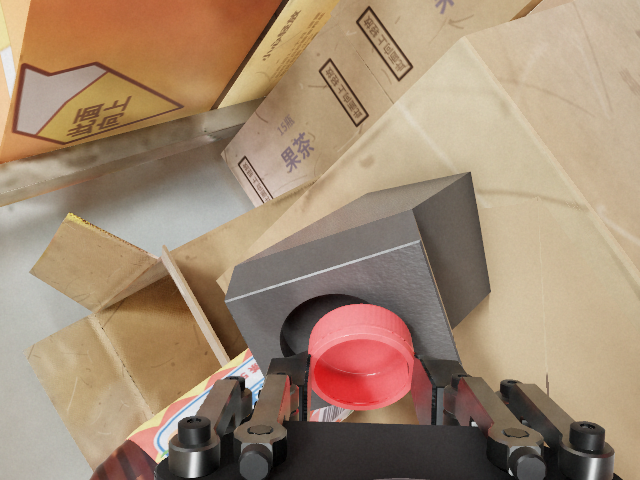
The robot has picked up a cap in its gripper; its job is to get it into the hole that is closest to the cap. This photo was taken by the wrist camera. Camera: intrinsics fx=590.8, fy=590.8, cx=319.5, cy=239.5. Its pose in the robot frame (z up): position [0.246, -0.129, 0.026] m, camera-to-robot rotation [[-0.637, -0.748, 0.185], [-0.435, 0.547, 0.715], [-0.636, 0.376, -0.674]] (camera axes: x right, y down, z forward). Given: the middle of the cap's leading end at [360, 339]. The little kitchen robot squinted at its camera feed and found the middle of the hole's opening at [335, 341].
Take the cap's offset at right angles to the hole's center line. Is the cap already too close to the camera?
Yes
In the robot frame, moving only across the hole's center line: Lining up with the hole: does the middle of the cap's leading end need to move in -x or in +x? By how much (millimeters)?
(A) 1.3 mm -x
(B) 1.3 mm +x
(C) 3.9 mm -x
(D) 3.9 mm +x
D
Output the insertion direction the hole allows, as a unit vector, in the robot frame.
[0.49, 0.38, -0.78]
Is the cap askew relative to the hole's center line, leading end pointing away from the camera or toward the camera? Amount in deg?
toward, 7°
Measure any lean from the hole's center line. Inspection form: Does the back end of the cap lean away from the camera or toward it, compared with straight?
The back end leans 7° away from the camera.
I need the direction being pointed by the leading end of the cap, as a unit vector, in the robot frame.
[0.56, 0.28, -0.78]
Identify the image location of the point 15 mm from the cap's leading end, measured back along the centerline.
[361, 368]
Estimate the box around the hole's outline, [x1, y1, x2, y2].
[279, 294, 391, 384]
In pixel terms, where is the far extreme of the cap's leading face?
[360, 374]
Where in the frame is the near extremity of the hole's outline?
[333, 293]
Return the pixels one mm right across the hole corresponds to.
2.5
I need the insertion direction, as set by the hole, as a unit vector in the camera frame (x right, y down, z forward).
[0.02, -0.45, 0.89]
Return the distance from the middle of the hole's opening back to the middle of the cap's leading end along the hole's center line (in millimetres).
3.7 mm
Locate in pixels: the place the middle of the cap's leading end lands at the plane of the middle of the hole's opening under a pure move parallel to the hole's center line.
[359, 334]
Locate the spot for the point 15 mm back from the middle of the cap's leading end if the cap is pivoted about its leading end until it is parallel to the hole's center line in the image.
[361, 364]
